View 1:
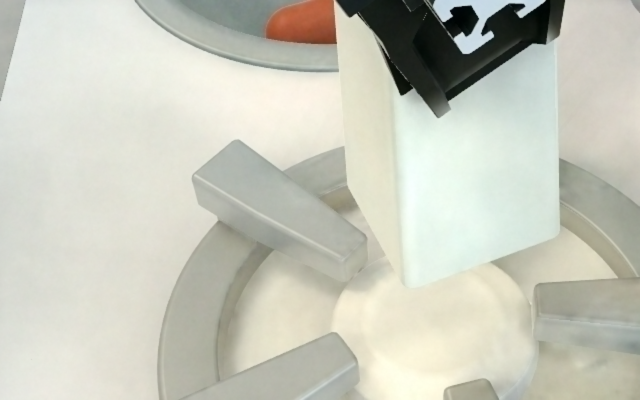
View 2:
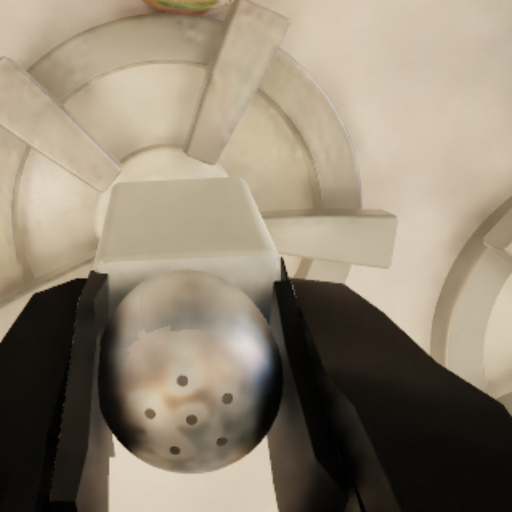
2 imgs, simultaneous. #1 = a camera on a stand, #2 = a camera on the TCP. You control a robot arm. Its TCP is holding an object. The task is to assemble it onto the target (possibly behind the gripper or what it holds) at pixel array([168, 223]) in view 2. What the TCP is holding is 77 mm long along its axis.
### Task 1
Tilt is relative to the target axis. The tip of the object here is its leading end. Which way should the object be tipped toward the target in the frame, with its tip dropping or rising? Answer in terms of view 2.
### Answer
dropping
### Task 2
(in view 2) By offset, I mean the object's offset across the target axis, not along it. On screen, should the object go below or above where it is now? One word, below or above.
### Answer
below
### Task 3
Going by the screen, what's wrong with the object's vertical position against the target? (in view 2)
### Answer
It's high
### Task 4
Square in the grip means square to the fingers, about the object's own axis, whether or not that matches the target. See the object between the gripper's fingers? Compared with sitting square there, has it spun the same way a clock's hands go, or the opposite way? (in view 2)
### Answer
It has spun the opposite way to a clock's hands, by 2°.
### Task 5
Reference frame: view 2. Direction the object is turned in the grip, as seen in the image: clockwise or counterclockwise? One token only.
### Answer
counterclockwise
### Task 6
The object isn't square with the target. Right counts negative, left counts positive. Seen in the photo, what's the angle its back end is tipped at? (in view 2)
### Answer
4°
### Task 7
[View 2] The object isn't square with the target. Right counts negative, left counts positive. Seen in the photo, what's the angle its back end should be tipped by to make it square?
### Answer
-4°
